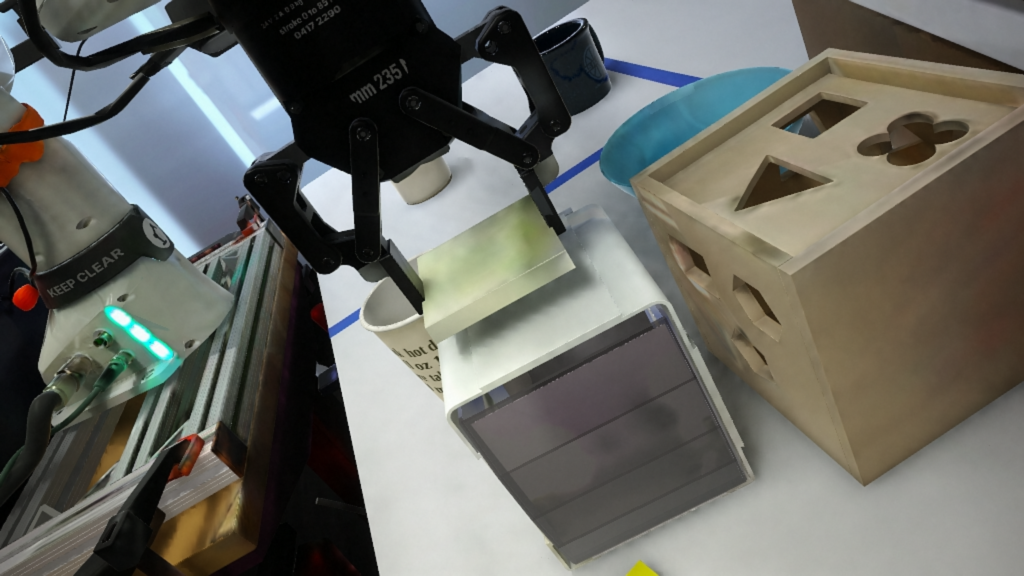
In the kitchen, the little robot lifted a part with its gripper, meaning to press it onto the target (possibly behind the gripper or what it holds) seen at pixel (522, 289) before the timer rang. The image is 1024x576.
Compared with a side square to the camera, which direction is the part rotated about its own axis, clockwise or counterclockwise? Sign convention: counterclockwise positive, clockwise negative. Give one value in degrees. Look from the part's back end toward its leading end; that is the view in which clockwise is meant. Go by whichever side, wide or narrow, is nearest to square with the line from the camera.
-7

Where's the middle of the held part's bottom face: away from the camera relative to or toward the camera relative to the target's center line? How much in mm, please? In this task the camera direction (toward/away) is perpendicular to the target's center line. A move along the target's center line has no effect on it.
Away, 5.5 mm

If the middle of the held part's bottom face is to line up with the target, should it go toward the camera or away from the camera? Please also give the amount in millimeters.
Toward, 5.5 mm

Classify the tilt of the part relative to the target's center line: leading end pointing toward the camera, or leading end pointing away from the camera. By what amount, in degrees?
Toward, 1°

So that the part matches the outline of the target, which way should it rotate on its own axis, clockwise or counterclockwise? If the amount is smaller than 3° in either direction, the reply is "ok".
ok
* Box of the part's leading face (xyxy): [426, 205, 575, 347]
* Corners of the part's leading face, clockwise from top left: (426, 272), (539, 205), (575, 267), (436, 347)
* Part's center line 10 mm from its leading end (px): (483, 255)
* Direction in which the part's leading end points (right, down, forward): [0.48, 0.74, 0.48]
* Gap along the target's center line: 15.7 mm
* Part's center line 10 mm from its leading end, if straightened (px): (483, 255)
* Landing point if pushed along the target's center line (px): (506, 292)
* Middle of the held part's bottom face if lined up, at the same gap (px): (508, 266)
